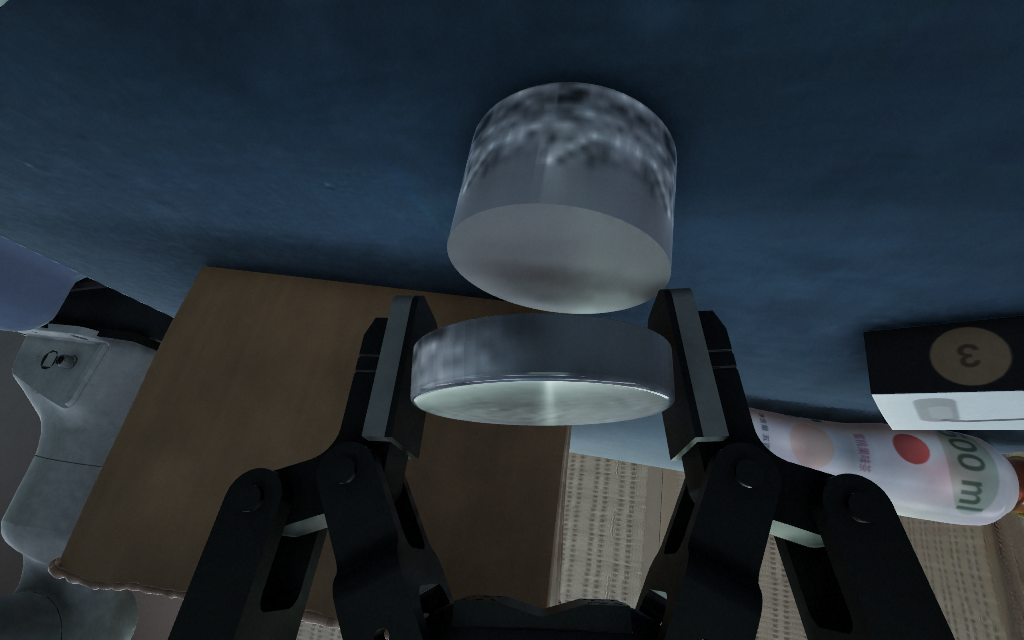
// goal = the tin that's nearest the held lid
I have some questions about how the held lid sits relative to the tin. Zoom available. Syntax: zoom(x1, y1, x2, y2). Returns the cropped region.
zoom(400, 40, 860, 500)
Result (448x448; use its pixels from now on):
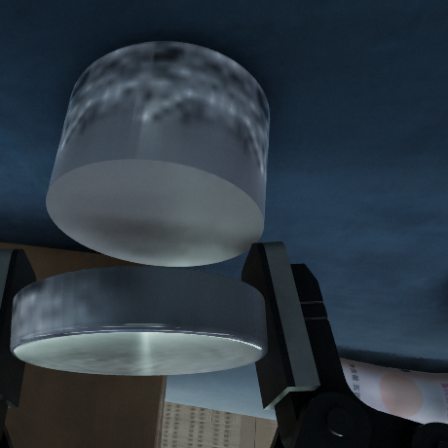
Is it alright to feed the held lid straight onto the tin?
No. Swing the held lid's back end 8.7° left, pivoting on its leading end. Then push it straight on.
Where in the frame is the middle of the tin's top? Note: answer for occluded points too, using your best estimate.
[151, 224]
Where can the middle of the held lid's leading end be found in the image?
[136, 310]
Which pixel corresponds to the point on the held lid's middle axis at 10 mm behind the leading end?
[136, 349]
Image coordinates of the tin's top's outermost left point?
[46, 209]
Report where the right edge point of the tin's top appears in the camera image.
[259, 239]
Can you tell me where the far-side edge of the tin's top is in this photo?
[144, 264]
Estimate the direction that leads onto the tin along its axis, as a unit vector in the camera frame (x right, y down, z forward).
[0.17, -0.92, 0.35]
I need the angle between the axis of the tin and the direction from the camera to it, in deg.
62.6
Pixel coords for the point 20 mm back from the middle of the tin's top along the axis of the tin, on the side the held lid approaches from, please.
[140, 293]
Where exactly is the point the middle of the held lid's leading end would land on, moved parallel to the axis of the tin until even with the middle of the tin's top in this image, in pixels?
[149, 223]
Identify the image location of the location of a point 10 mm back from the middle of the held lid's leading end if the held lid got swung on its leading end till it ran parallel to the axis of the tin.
[130, 349]
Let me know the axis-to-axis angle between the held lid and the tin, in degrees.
8.7
